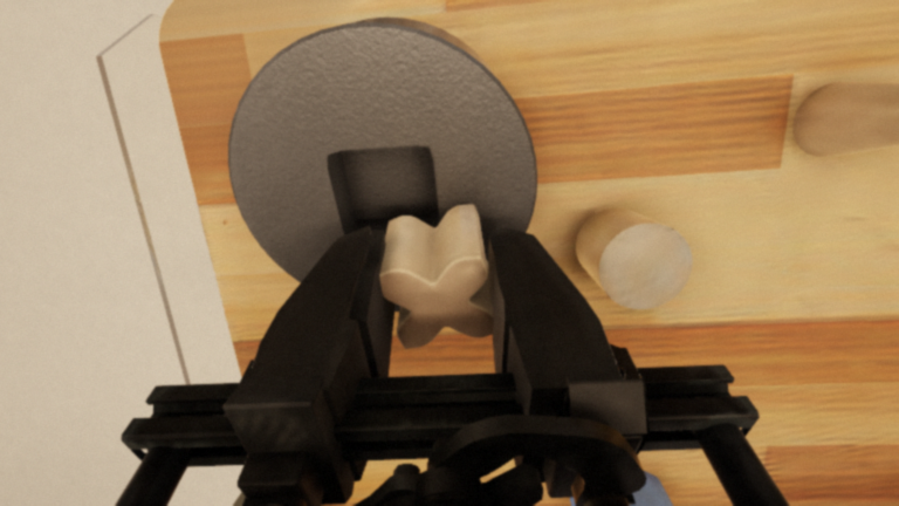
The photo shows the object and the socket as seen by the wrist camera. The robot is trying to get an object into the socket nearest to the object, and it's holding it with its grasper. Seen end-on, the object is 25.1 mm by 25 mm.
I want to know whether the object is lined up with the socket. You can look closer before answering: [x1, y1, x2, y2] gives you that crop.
[190, 70, 550, 430]
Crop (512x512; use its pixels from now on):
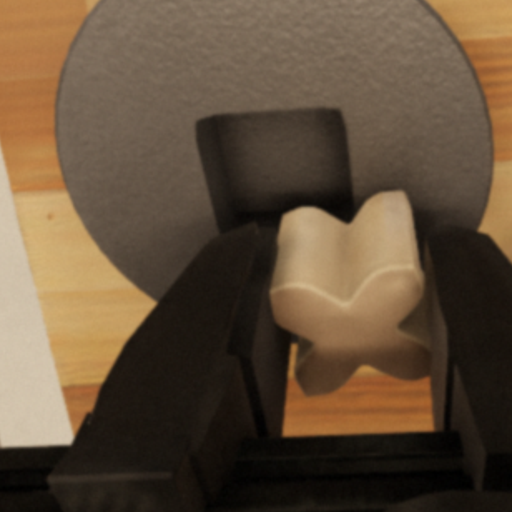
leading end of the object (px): (356, 251)
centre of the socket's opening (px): (279, 181)
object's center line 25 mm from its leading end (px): (355, 334)
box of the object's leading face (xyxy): [278, 184, 426, 308]
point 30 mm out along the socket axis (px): (254, 269)
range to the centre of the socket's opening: 10.8 cm
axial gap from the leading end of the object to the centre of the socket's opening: 2.1 mm
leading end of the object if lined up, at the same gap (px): (277, 186)
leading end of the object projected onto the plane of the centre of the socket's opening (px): (356, 245)
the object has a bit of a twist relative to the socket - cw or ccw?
ccw
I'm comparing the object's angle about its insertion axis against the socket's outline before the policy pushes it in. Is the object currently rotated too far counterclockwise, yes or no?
Yes.
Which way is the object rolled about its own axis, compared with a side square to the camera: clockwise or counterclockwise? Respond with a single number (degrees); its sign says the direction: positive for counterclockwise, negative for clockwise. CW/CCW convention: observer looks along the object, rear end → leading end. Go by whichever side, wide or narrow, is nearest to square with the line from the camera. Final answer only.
13
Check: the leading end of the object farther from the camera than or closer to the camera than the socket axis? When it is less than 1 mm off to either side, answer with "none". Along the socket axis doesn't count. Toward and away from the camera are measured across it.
farther
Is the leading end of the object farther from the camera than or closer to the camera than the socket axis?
farther
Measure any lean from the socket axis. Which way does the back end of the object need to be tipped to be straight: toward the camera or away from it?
The back end needs to be tipped toward the camera.
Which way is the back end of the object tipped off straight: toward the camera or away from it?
The back end is tipped away from the camera.
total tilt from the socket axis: 2°
